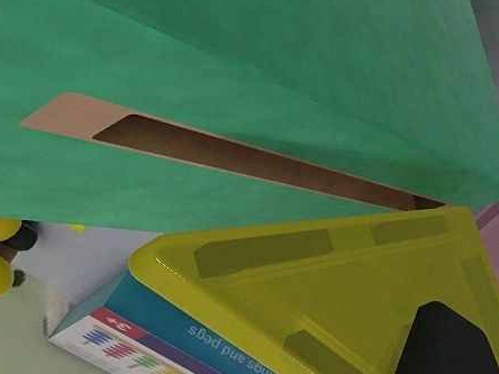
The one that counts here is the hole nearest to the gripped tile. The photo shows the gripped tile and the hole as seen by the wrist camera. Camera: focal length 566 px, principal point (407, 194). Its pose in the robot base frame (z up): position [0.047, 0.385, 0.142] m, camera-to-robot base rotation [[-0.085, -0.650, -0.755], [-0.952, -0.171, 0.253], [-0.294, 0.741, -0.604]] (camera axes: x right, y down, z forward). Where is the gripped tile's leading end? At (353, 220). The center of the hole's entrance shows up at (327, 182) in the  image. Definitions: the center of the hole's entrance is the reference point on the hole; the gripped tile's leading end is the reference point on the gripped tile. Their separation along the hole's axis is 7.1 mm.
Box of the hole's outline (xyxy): [89, 112, 447, 214]
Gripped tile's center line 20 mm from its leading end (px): (396, 346)
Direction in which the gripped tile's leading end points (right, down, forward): [-0.34, -0.92, 0.18]
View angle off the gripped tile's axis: 80 degrees
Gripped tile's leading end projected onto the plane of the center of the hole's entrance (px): (344, 177)

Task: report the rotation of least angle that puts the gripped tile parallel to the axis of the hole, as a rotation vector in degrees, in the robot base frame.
[-7, 6, -1]

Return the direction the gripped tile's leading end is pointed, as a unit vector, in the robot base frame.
[0.49, 0.53, -0.70]

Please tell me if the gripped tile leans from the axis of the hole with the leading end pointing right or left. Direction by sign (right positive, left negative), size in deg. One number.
-8

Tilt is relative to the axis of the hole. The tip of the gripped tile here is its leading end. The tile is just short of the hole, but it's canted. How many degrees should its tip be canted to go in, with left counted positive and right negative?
-8°

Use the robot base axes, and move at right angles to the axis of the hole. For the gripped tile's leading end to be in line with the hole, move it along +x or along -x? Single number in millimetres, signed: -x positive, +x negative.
0.6

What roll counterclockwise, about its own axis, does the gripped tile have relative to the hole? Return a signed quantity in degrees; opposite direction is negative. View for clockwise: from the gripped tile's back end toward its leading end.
5

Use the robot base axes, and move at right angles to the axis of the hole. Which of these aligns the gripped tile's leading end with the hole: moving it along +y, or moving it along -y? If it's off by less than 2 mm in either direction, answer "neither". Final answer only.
+y
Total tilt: 9 degrees
